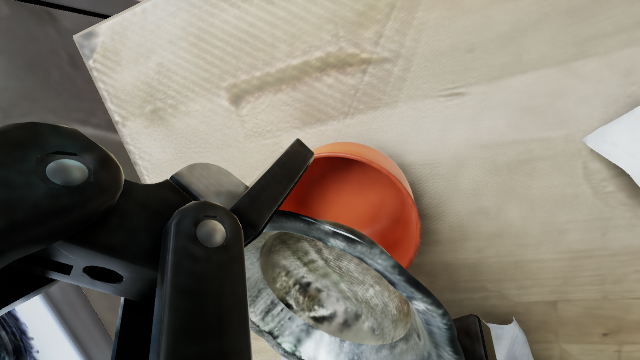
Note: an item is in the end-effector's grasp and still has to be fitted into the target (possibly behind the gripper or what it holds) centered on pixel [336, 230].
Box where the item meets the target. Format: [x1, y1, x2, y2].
[200, 20, 540, 360]
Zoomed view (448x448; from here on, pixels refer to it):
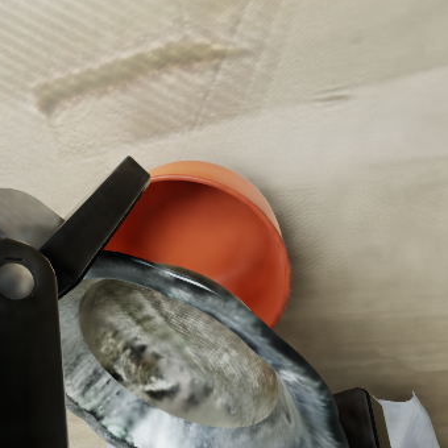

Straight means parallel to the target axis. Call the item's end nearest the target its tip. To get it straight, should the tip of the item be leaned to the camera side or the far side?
Lean it 15.1° to the far side.

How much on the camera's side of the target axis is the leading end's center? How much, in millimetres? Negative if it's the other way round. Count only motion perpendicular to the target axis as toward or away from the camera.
-3.9

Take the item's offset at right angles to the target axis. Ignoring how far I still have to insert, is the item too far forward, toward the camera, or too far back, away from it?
It's too far back.

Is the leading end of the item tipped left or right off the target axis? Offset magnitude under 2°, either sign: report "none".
Right

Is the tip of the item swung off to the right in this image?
Yes.

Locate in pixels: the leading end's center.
(187, 315)

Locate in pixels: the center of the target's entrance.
(179, 277)

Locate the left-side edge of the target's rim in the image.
(86, 246)

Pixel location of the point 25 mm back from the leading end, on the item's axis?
(154, 383)

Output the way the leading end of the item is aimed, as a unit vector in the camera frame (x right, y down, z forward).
[0.41, -0.51, 0.75]

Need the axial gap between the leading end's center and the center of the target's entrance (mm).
13.5 mm

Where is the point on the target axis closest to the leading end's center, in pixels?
(171, 299)
